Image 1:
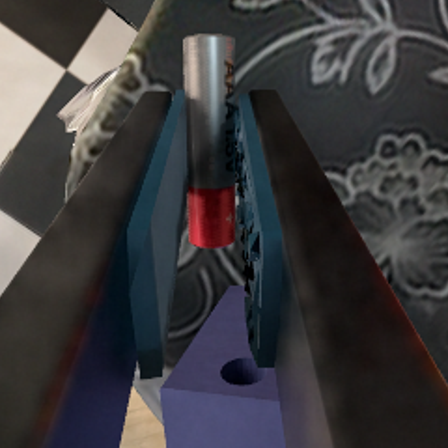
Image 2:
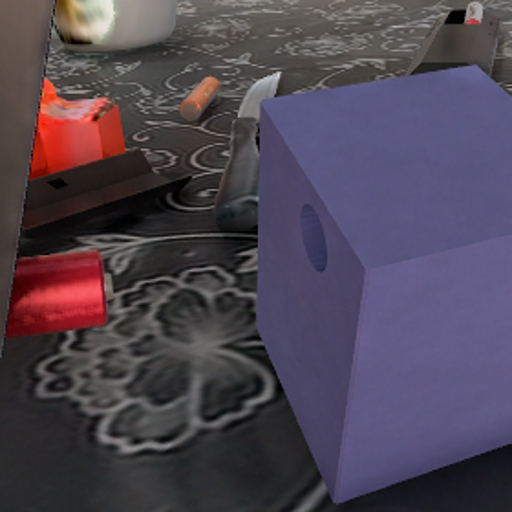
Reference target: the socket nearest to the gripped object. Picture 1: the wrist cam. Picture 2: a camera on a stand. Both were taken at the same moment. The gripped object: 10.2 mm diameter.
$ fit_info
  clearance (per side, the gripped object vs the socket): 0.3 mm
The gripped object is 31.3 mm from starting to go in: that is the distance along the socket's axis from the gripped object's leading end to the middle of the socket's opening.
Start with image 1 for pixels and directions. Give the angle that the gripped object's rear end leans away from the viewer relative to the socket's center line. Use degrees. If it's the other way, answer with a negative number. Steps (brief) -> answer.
If it were straight, the gripped object would be seen about 73° from end-on
It's seen about 69° from end-on
Its rear end leans 73 - 69 = 4° toward the viewer, so its leading end points away from the viewer
Answer: -4
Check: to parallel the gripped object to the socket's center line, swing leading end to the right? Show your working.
Leading end at (212, 245)
30 mm back along its center line: (209, 107)
If it were straight, that would be at (198, 108)
The difference has a component of 11.4 px to the right
At about 4.78 px/mm, that's 11.4 / 4.78 = 2.4 mm
Its rear end leans asin(2.4 / 30) = 5° that way, so its leading end points to the left
Answer: Yes
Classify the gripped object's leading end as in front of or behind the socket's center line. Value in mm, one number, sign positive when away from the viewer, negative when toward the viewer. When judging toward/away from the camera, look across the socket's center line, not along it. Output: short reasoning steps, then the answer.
Image 1: leading end at (212, 245), socket at (243, 370)
Image 2: leading end at (112, 285), socket at (313, 238)
Let g be the gap along the axis, d the offset away from image 1's camera, and s the offset to the right in image 1
s ≈ -4.4 mm
In image 1 it looks 25.4 mm out along the axis: 0.85 g + 0.53 d + 0.01 s = 25.4
In image 2 it looks 0.3 mm across the axis (down is positive): 0.9 d - 0.45 s = 0.3
Solving: g = 31.1 mm, d = -1.9 mm
Answer: -1.9
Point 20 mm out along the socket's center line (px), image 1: (236, 288)
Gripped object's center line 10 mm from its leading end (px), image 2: (35, 295)
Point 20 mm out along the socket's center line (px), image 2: (187, 266)
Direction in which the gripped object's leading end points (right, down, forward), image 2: [0.96, -0.09, 0.27]
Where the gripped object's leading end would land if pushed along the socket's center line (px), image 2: (323, 237)
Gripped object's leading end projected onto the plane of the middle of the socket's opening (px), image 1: (225, 377)
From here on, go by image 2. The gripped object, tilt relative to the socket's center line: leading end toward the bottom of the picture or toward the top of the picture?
Down
